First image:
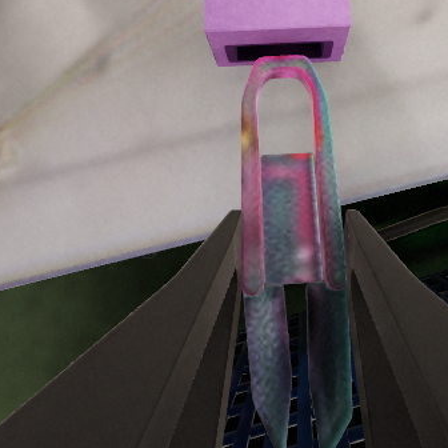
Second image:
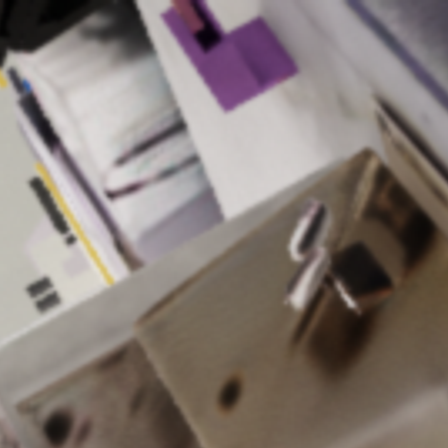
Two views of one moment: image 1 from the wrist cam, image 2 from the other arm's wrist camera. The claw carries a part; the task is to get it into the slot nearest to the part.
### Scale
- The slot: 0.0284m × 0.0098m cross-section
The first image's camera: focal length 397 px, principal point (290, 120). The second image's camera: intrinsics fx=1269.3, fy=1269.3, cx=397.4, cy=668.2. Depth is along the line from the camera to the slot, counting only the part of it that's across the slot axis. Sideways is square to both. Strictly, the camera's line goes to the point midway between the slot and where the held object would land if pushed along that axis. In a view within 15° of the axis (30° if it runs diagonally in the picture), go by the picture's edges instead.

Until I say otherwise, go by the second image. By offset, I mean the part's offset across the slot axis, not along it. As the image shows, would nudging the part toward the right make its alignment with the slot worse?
No
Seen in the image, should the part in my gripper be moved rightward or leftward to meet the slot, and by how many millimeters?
Rightward, 1.7 mm
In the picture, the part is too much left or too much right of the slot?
Too much left
